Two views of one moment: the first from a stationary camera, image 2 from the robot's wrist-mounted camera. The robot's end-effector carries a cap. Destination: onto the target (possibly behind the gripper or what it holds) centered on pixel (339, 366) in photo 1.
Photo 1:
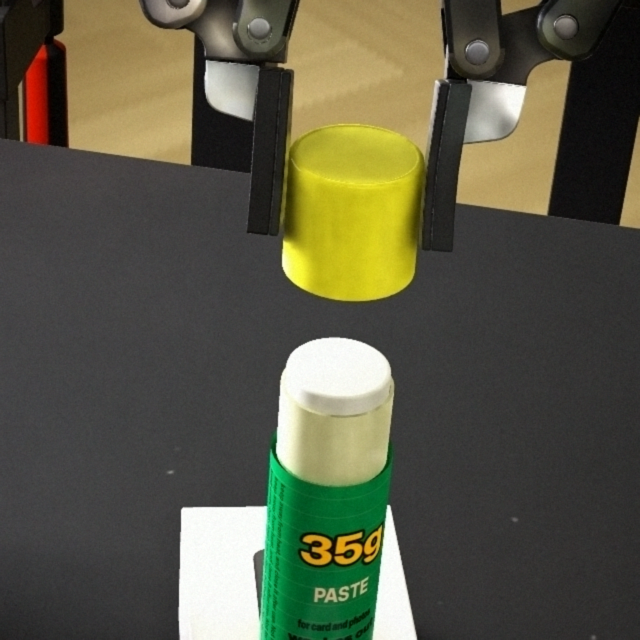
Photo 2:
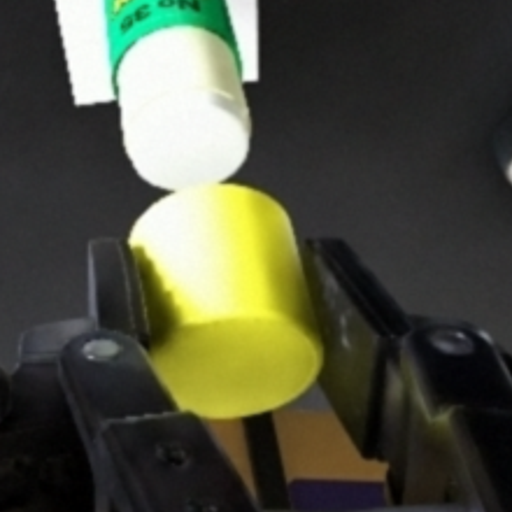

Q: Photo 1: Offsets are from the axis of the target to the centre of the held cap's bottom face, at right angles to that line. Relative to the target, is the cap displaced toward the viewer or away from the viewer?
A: Away from the viewer
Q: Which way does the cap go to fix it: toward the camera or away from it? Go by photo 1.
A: Toward the camera, 2 mm.
